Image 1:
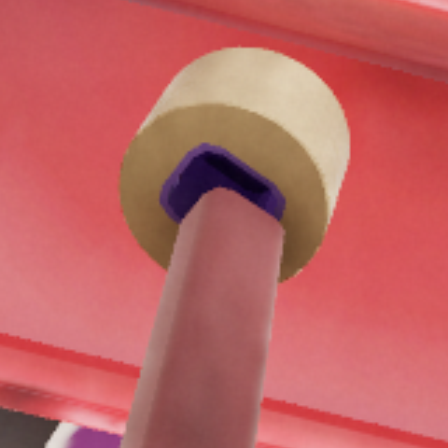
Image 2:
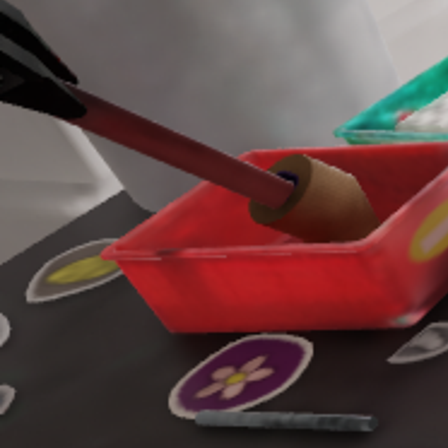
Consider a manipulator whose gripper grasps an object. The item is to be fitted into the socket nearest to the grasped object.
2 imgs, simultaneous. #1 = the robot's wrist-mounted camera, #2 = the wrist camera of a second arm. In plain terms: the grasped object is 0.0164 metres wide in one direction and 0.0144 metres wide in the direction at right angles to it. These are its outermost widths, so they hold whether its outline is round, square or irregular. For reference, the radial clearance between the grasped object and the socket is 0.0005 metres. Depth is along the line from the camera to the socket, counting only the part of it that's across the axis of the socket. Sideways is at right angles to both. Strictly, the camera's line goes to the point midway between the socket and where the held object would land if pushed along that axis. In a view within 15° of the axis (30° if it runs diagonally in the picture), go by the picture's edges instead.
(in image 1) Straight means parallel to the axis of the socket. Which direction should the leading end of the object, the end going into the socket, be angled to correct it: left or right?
right

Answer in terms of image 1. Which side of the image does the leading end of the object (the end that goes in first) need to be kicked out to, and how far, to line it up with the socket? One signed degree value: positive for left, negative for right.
-7°

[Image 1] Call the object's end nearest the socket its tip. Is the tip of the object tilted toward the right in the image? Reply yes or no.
no

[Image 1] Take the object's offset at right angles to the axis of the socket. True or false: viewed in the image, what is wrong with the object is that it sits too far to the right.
True

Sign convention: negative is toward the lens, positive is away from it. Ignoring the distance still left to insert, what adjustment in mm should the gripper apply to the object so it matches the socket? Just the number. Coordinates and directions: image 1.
-3

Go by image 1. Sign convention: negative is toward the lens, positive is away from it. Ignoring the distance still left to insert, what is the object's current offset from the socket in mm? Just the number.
3

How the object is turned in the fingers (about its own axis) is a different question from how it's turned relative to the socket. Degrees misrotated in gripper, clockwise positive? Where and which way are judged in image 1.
-28°
